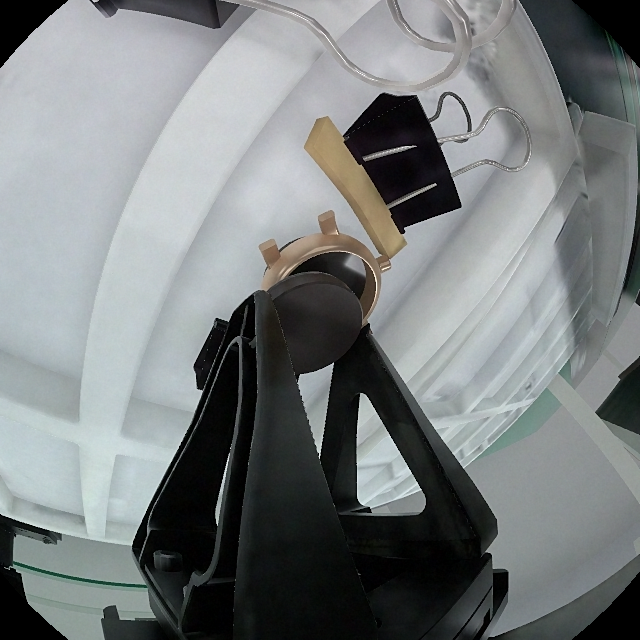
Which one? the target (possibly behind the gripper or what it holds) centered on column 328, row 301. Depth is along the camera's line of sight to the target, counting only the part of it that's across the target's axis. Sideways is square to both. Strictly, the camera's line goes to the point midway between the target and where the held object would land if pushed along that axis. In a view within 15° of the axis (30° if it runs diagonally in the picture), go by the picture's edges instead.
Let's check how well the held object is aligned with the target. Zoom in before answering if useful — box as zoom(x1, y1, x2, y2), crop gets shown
zoom(140, 140, 450, 450)
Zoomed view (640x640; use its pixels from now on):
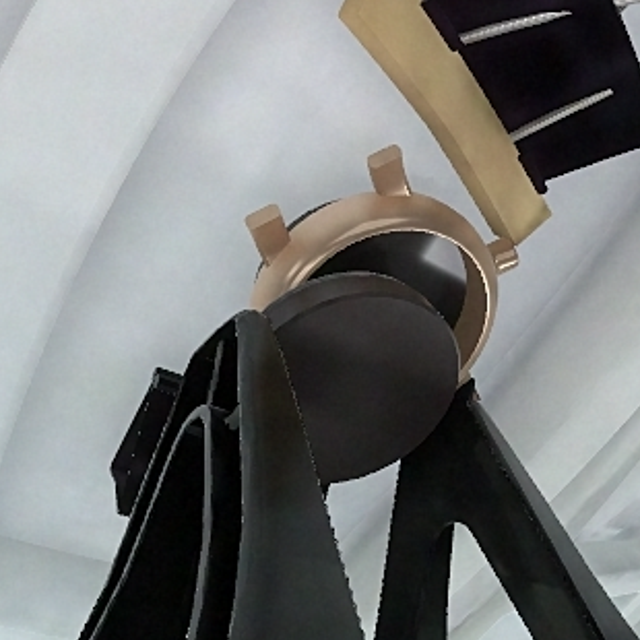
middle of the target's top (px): [389, 333]
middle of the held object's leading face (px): [338, 372]
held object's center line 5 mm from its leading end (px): [348, 392]
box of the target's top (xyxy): [263, 213, 500, 431]
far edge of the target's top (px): [430, 409]
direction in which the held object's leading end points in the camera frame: [-0.35, -0.58, 0.74]
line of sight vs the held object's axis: 40.7°
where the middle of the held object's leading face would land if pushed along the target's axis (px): [334, 365]
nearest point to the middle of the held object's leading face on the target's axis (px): [394, 340]
